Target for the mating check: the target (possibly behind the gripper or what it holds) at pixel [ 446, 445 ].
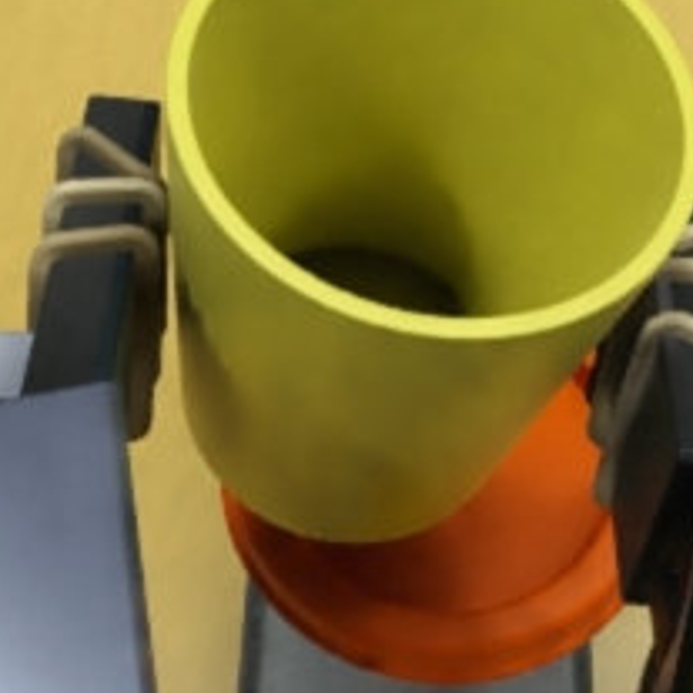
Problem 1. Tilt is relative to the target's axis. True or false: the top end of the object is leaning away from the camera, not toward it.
False
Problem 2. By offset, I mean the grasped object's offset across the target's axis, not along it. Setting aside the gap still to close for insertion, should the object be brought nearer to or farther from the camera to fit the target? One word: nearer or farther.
nearer
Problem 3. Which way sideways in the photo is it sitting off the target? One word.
left
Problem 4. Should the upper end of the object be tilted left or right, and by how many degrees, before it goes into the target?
Left, 9.7 degrees
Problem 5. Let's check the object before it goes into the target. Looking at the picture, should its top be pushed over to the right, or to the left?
Left
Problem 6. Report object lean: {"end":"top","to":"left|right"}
{"end":"top","to":"right"}
